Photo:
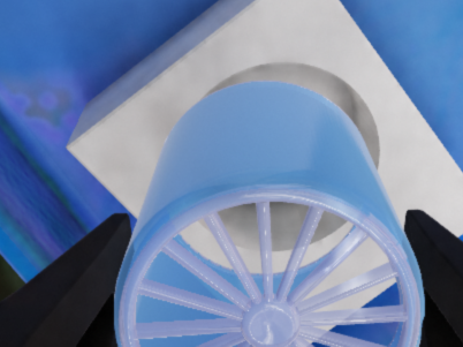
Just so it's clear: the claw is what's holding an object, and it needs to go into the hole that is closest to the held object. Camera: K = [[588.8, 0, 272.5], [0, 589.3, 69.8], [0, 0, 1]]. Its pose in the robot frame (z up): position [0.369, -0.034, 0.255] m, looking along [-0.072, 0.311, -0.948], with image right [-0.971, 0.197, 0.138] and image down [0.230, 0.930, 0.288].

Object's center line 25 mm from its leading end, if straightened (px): (279, 237)
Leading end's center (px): (264, 183)

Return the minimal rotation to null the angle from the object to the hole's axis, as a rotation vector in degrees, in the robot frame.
[-3, -6, 0]
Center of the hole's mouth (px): (279, 161)

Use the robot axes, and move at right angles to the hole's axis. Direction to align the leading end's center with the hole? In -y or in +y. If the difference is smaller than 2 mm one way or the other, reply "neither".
+y

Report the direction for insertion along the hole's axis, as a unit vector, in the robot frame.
[0.00, 0.00, -1.00]

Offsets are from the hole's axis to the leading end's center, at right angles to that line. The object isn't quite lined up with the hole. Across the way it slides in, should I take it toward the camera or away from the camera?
away

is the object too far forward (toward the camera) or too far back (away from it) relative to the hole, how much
too far forward, 6 mm
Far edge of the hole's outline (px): (305, 246)
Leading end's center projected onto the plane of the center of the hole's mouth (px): (256, 150)

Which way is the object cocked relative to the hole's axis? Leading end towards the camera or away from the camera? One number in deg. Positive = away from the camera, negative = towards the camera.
+3
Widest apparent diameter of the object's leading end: 216 px
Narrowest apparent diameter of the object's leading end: 197 px
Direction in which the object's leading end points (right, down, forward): [-0.03, -0.26, 0.97]

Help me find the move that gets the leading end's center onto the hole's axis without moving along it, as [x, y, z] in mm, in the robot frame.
[-6.1, 5.3, 0.0]
